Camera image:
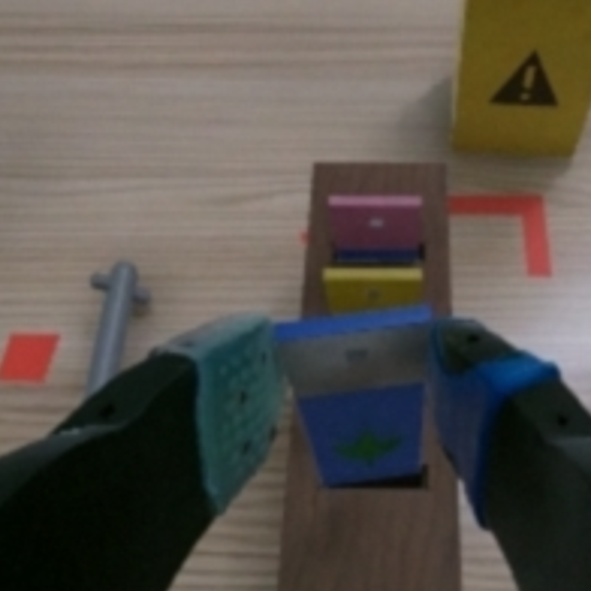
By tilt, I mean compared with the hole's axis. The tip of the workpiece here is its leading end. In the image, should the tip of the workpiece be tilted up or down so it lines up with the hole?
up
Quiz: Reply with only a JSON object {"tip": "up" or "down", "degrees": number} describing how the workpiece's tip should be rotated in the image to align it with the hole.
{"tip": "up", "degrees": 5}
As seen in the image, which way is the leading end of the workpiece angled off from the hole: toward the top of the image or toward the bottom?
bottom
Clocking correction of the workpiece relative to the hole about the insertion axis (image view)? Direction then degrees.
CW 8 deg
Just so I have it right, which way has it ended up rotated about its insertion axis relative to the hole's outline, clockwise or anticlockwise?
Anticlockwise
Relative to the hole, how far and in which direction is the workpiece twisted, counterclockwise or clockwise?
It's twisted 8° counterclockwise.
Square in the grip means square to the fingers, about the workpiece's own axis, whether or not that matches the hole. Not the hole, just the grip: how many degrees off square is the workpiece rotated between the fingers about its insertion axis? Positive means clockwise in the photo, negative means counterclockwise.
-8°
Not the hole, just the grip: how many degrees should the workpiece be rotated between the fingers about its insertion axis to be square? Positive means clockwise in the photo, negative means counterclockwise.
8°
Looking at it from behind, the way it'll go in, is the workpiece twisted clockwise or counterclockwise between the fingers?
counterclockwise
